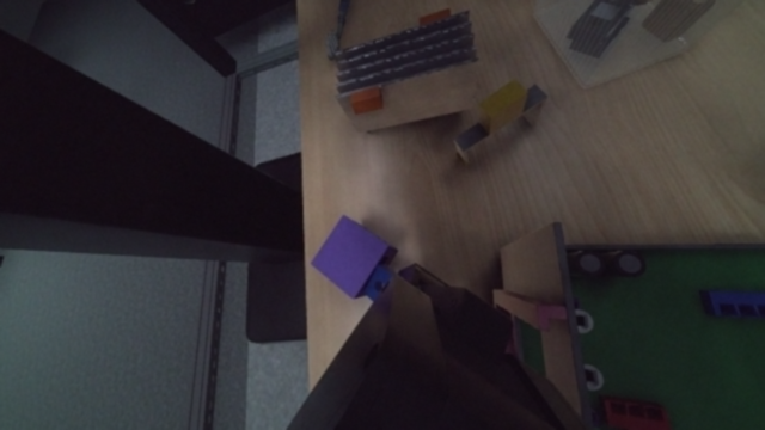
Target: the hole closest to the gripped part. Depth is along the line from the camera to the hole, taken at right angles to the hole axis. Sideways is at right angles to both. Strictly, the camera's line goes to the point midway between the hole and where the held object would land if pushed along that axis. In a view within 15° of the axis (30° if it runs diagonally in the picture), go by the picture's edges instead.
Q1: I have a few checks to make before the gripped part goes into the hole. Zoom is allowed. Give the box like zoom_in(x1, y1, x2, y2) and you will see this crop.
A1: zoom_in(310, 210, 430, 330)
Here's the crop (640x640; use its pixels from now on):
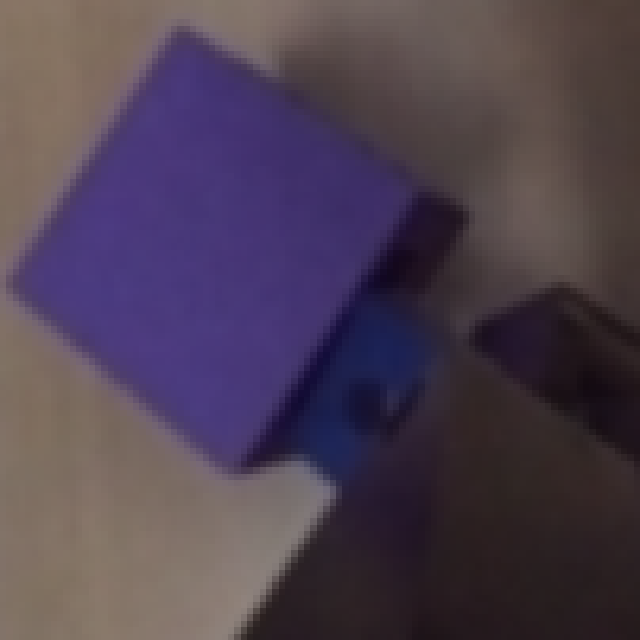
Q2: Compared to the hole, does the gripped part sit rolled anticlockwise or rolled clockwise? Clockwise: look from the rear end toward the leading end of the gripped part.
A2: Anticlockwise
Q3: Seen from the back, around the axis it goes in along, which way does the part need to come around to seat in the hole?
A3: Clockwise
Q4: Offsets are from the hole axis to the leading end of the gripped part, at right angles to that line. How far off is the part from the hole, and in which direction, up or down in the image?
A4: 3.7 mm down
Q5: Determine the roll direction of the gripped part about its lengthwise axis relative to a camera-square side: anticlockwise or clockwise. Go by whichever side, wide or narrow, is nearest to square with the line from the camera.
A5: Anticlockwise
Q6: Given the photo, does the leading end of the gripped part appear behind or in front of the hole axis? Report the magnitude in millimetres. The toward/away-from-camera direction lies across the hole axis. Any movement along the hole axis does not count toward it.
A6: Hard to tell from this view: somewhere between 12.0 mm in front and 5.0 mm behind. I'd look again from closer, or from another side.
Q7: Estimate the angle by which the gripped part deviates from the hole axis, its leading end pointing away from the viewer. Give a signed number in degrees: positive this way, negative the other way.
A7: 14.1
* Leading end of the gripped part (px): [347, 365]
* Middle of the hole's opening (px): [351, 336]
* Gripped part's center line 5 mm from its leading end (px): [370, 386]
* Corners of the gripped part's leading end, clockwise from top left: [363, 290], [406, 289], [331, 435], [286, 444]
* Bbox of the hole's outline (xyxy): [276, 245, 419, 428]
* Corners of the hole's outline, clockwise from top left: [394, 245], [419, 252], [311, 421], [276, 428]
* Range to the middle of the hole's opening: 19.1 cm
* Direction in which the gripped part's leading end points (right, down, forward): [-0.69, -0.44, 0.57]
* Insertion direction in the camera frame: [-0.79, -0.50, 0.35]
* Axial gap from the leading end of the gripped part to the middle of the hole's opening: 2.0 mm
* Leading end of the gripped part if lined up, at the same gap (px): [361, 344]
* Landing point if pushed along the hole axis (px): [336, 357]
